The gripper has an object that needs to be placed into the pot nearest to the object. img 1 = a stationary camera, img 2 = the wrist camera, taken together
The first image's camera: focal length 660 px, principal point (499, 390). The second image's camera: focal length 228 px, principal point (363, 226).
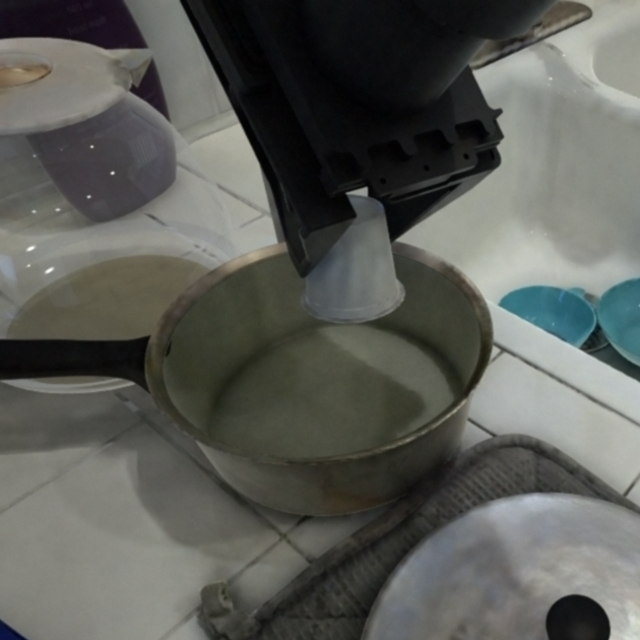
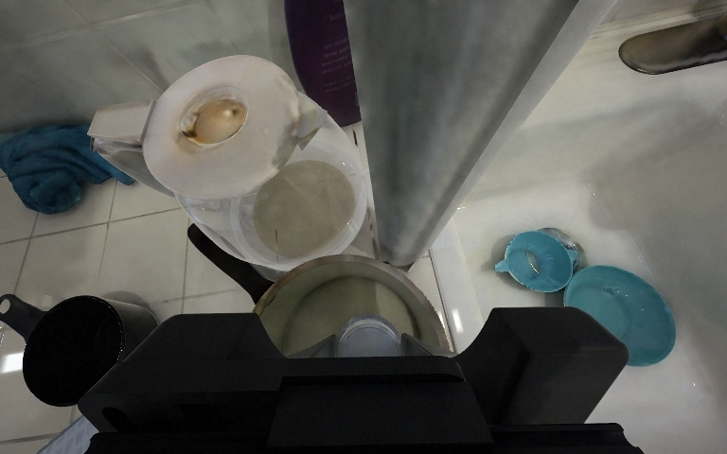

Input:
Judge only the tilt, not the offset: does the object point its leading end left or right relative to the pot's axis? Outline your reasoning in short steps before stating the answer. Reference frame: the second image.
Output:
Leading end at (369, 352)
20 mm back along its center line: (369, 355)
If it were straight, that would be at (366, 359)
The difference has a component of 2.6 px right
At about 1.55 px/mm, that's 2.6 / 1.55 = 1.7 mm
Its rear end leans asin(1.7 / 20) = 5° that way, so its leading end points left
=> left
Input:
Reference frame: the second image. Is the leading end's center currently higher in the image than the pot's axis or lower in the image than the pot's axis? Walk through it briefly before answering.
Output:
Leading end at (369, 352), pot at (339, 363)
Gap along the axis ≈ 5.0 mm
Pushed straight in, it lands at (369, 350)
Its miss has a component of 13.1 px toward the top of the picture
Scale that way ≈ 1.51 px/mm
Offset = 13.1 / 1.51 = 8.7 mm
=> higher
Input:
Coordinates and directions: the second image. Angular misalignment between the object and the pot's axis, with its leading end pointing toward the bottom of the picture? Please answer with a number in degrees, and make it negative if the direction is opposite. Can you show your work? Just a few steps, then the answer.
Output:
Leading end at (369, 352)
20 mm back along its center line: (369, 355)
If it were straight, that would be at (366, 359)
The difference has a component of 4.1 px toward the top of the picture
At about 1.75 px/mm, that's 4.1 / 1.75 = 2.3 mm
Its rear end leans asin(2.3 / 20) = 7° that way, so its leading end points toward the bottom of the picture
=> 7
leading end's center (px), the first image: (353, 295)
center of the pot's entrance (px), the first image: (326, 331)
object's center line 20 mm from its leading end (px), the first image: (348, 259)
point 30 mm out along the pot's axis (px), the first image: (316, 281)
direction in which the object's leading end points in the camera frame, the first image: [-0.02, 0.78, 0.62]
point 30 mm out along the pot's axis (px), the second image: (329, 376)
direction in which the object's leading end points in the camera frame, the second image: [0.02, 0.40, 0.92]
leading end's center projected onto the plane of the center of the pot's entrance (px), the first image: (354, 303)
